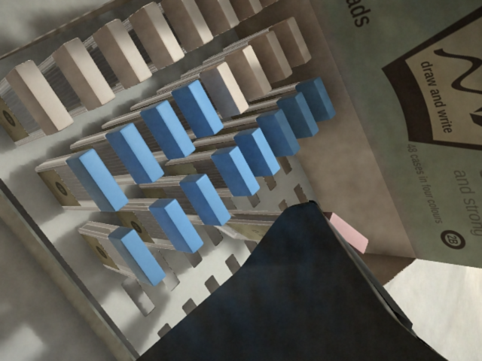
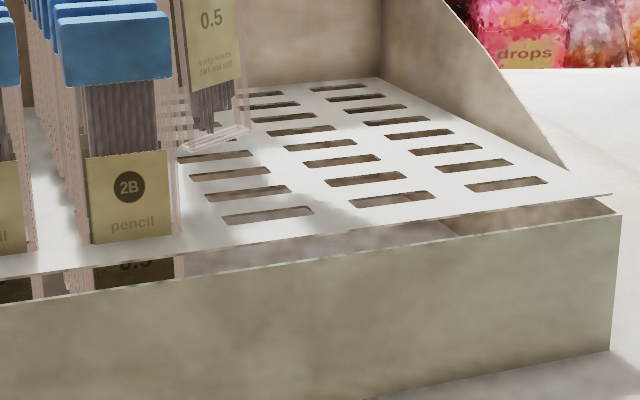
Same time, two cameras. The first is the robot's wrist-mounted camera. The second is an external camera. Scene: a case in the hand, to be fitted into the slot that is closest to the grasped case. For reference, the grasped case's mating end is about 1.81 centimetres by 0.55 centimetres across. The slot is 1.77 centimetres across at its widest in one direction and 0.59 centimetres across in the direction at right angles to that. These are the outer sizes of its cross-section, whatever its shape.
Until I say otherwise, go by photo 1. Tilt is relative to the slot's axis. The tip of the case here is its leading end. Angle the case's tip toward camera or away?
toward
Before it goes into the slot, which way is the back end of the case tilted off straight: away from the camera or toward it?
The back end is tilted 6° toward the camera.
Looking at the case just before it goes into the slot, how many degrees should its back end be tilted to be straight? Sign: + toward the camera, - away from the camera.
-6°
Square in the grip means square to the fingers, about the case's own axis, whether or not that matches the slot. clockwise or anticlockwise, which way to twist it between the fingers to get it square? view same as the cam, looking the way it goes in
clockwise
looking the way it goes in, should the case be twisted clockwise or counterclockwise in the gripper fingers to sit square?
clockwise
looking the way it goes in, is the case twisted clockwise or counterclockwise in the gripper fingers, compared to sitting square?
counterclockwise
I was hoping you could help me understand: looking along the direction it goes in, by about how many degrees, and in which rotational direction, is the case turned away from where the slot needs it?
23° counterclockwise
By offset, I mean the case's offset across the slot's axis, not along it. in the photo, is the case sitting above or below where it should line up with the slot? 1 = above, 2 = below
1
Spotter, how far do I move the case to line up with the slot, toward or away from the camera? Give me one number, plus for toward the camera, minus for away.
+4.2 mm
